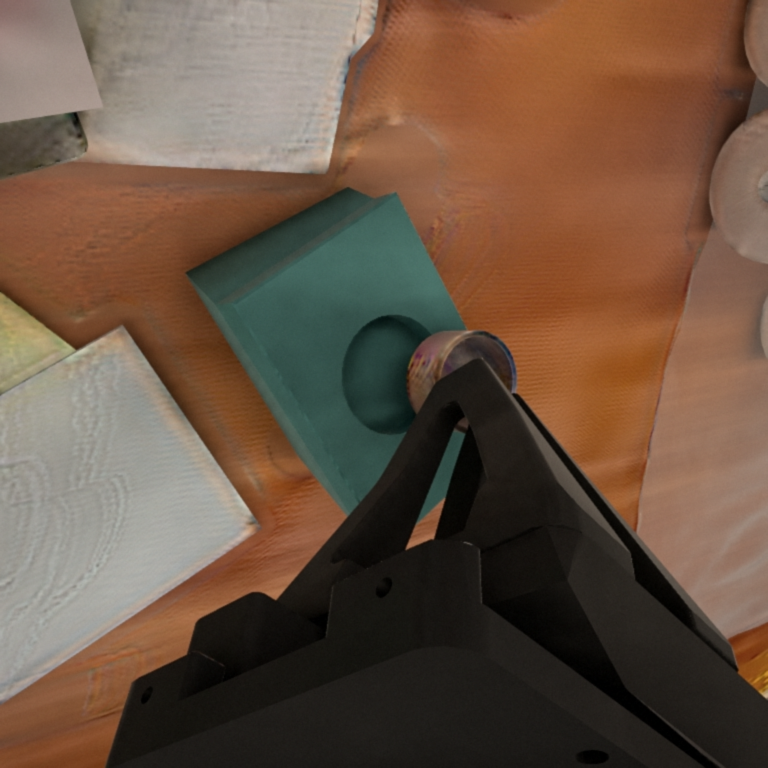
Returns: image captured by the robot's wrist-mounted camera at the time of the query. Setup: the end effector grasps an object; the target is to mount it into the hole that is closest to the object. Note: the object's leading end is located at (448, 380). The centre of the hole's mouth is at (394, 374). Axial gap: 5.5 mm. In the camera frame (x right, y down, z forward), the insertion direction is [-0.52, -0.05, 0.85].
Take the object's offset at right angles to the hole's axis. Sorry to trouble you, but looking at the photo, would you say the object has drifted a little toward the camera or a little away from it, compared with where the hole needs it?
away

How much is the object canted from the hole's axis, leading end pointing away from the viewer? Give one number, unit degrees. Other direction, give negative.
0
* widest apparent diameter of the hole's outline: 121 px
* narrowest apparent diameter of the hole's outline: 101 px
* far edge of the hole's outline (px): (443, 378)
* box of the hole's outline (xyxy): [341, 314, 443, 434]
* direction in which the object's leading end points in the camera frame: [-0.53, -0.05, 0.85]
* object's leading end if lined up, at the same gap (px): (406, 375)
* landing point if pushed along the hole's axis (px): (436, 379)
